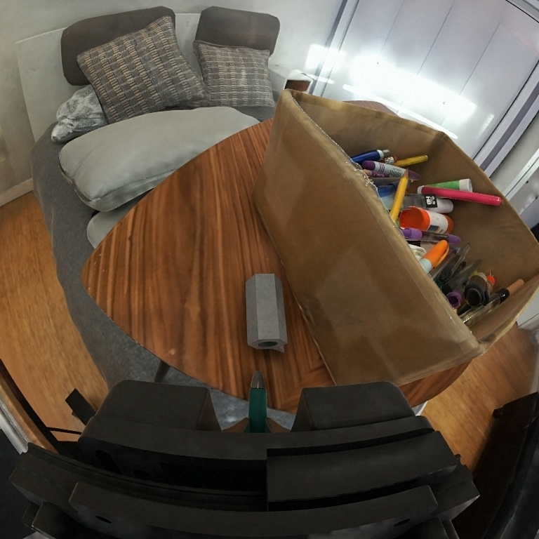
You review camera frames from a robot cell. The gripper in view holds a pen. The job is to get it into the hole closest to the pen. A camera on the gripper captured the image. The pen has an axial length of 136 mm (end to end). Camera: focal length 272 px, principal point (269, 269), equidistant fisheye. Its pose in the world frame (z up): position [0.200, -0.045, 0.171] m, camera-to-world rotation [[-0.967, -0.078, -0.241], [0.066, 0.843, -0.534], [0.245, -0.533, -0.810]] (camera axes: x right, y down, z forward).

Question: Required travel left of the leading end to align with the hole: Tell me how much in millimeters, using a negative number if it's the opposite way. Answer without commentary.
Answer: -6.6

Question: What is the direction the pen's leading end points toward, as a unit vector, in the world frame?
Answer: [-0.03, -0.99, 0.16]

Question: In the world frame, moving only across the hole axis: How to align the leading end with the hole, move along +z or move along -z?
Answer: +z

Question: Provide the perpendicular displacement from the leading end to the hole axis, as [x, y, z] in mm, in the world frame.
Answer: [-5.7, 0.0, 4.1]

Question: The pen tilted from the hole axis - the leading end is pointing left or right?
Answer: right

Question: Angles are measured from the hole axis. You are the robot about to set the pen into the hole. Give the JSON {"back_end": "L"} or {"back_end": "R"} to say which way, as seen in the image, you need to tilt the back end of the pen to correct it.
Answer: {"back_end": "R"}

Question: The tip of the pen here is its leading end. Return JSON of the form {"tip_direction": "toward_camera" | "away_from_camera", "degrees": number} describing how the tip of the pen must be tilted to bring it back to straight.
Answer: {"tip_direction": "away_from_camera", "degrees": 8}

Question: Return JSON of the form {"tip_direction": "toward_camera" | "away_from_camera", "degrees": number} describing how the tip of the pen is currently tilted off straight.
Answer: {"tip_direction": "toward_camera", "degrees": 8}

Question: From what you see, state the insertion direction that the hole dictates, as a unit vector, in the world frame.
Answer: [0.00, -1.00, 0.00]

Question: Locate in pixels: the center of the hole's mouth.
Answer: (267, 344)

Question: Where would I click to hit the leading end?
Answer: (258, 370)

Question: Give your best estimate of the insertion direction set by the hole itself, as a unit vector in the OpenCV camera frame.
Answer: [-0.07, -0.84, 0.53]

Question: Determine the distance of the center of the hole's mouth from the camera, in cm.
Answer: 16.3 cm

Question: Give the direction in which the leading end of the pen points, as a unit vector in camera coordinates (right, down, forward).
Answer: [0.00, -0.91, 0.41]

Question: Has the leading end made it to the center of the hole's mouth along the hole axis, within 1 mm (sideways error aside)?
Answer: no

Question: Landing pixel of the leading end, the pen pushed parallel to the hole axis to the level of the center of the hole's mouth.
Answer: (256, 346)

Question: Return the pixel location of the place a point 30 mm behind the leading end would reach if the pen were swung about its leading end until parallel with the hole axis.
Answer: (261, 421)

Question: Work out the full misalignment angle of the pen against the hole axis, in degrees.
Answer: 9°
